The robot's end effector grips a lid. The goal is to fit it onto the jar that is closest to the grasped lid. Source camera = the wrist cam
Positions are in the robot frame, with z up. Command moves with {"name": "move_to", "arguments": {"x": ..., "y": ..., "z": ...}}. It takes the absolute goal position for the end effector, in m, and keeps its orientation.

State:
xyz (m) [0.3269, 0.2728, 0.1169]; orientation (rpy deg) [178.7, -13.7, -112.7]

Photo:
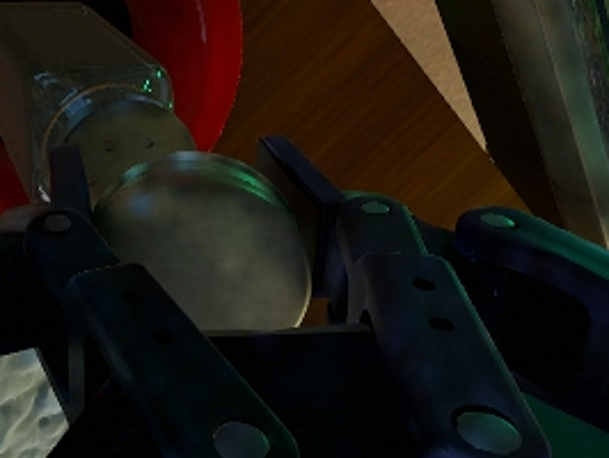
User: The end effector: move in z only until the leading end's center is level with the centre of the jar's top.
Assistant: {"name": "move_to", "arguments": {"x": 0.3269, "y": 0.2728, "z": 0.0809}}
